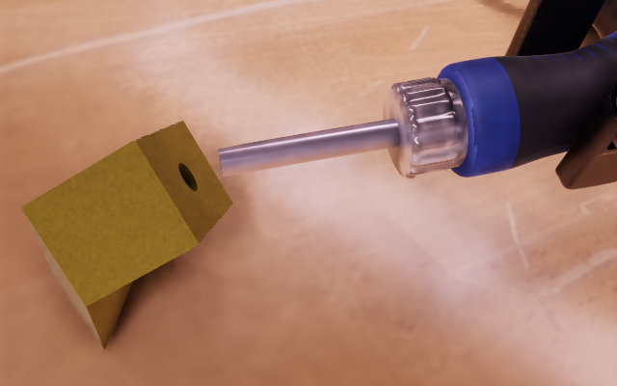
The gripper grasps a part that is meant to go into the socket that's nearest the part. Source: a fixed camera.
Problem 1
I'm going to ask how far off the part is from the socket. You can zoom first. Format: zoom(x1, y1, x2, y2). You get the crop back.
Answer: zoom(150, 60, 340, 250)
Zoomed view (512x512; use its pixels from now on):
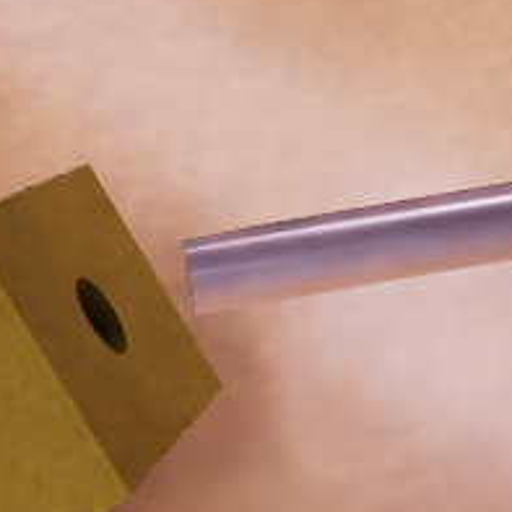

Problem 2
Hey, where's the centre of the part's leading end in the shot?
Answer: (188, 277)

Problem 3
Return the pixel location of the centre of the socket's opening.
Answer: (101, 315)

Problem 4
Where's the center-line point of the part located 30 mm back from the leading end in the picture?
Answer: (469, 228)

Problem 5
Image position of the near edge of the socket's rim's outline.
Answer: (88, 322)

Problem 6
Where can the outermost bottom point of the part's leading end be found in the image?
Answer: (194, 314)

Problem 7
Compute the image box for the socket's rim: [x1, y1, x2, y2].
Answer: [75, 277, 126, 353]

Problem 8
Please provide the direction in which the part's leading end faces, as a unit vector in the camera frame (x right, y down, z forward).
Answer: [-0.97, 0.18, -0.16]

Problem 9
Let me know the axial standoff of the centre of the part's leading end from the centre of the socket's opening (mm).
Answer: 11.1 mm

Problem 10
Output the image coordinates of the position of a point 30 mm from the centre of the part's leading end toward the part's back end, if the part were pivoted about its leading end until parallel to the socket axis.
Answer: (439, 133)

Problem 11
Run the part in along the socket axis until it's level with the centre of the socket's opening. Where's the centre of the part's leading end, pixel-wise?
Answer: (98, 328)

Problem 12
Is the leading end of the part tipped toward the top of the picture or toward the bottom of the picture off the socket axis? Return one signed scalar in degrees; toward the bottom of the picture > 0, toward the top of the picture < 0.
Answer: -20

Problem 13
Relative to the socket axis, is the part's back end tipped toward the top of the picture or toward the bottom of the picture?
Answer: down

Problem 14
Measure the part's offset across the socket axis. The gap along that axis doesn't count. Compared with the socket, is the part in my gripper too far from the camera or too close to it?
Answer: It's too close to the camera.

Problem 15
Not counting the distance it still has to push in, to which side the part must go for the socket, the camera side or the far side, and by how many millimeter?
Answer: To the far side, 2.8 mm.

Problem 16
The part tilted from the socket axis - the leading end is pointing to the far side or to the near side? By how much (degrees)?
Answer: near side, 18°

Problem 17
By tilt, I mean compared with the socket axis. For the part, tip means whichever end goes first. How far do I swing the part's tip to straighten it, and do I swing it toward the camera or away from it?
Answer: 18°, away from the camera

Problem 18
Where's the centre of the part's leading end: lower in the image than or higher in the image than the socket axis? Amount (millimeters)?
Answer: lower, 1.0 mm
